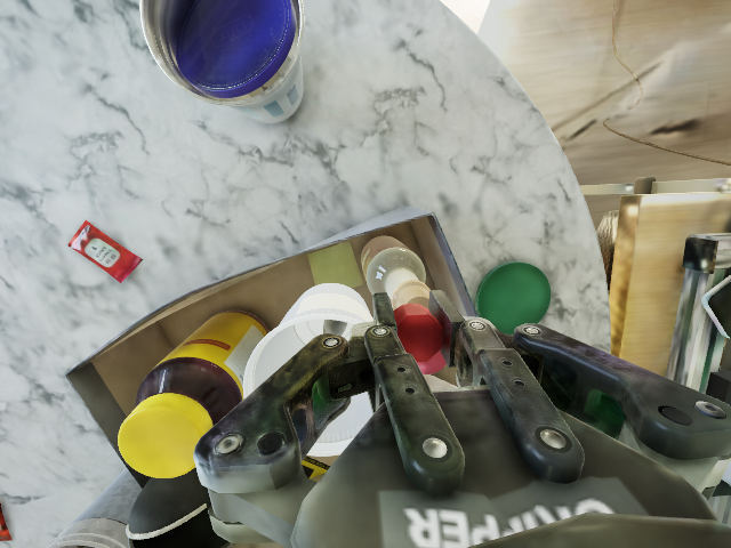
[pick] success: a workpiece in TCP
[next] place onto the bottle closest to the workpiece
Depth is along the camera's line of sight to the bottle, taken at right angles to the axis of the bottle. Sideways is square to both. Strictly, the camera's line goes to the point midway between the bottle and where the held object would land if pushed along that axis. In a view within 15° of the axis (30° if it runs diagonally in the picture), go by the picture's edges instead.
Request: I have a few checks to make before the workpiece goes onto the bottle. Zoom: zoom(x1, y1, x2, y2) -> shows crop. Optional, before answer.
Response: zoom(330, 240, 450, 360)
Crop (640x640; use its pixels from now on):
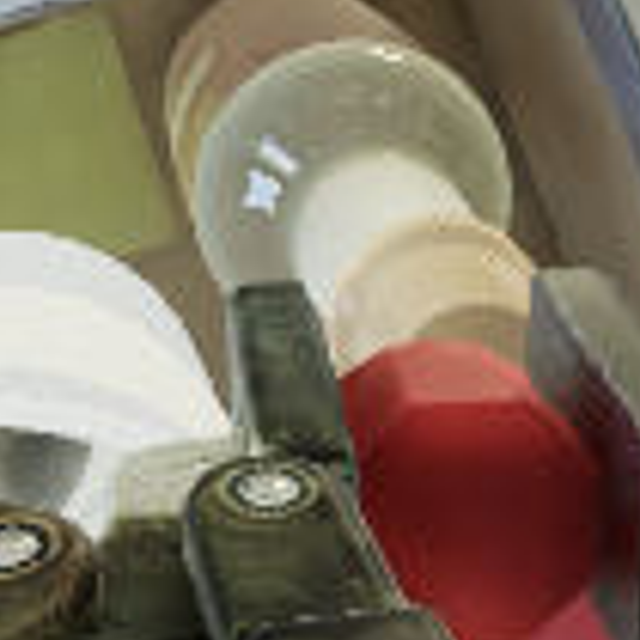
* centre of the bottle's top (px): (475,380)
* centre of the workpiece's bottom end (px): (430,462)
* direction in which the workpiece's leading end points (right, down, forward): [-0.06, -0.23, 0.97]
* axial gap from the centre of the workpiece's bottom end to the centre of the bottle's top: 28.6 mm
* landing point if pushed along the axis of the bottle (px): (377,363)
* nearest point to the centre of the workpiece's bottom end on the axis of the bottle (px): (545,482)

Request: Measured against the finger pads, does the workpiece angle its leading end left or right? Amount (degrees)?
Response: 0°

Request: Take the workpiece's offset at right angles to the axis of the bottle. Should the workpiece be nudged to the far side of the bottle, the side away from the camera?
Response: Yes

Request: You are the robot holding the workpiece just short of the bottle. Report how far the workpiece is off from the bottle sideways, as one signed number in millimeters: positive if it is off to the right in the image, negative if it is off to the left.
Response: -8.0 mm
